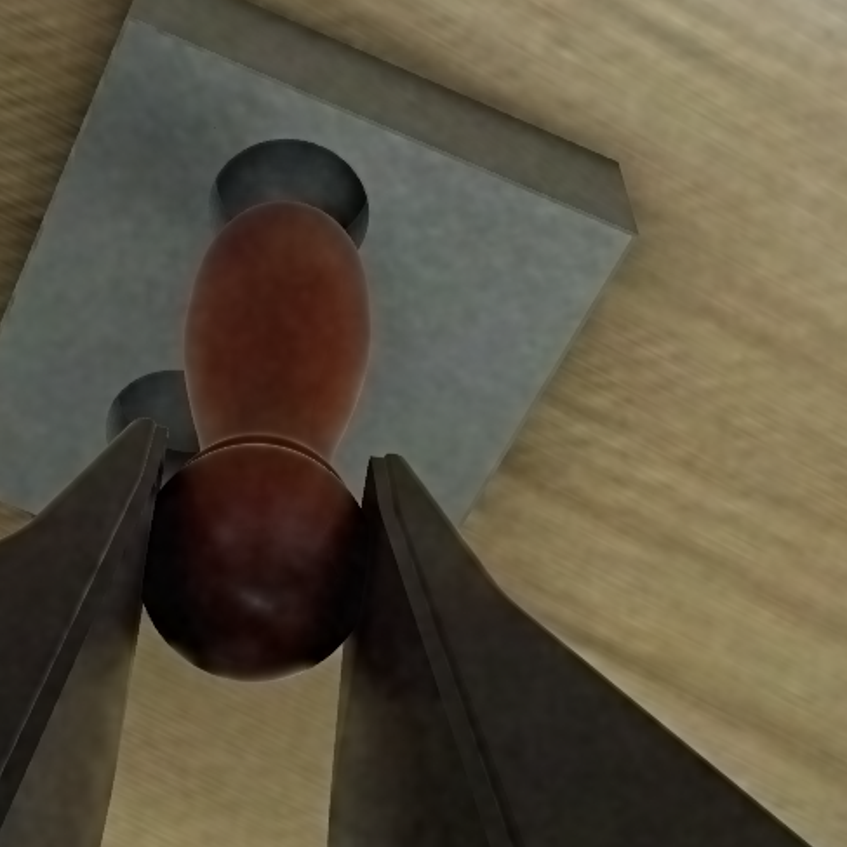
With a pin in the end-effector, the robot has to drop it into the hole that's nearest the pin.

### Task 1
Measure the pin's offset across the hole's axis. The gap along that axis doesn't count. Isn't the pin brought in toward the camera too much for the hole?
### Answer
Yes
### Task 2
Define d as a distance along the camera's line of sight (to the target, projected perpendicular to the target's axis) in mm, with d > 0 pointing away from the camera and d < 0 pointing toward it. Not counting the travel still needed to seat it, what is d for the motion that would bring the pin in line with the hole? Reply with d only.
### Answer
2
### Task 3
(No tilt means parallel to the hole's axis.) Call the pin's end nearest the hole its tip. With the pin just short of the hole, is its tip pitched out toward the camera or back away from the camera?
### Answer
Back away from the camera
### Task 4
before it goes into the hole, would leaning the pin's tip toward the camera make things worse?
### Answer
no
